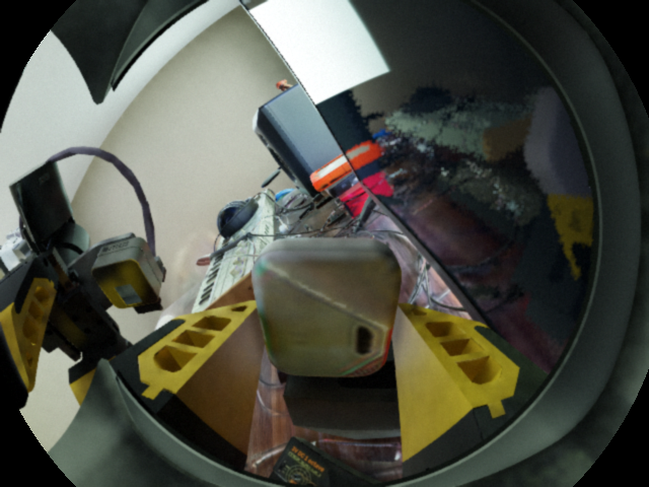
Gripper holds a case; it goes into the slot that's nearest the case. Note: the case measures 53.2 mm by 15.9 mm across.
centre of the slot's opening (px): [391, 374]
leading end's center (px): [327, 367]
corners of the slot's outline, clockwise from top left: [338, 359], [437, 358], [443, 385], [336, 387]
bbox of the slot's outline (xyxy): [336, 358, 443, 387]
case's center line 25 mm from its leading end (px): [327, 330]
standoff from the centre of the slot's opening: 4.6 mm
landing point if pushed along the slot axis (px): [327, 371]
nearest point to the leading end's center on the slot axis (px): [393, 369]
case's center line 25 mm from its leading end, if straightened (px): [328, 336]

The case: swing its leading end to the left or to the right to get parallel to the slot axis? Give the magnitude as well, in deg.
3° left

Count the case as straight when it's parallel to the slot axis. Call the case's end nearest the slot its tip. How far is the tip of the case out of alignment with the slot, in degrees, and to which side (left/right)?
3 degrees, right

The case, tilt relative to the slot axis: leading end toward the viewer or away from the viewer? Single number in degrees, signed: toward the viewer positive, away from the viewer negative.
7

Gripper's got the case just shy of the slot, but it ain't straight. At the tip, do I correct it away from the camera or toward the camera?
Away

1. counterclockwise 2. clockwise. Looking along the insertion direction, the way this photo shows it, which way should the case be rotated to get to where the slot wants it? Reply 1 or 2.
2

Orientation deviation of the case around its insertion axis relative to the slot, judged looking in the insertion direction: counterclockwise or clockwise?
counterclockwise

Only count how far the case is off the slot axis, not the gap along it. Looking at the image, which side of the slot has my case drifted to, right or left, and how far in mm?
Left, 31.7 mm

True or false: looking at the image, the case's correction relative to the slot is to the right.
True
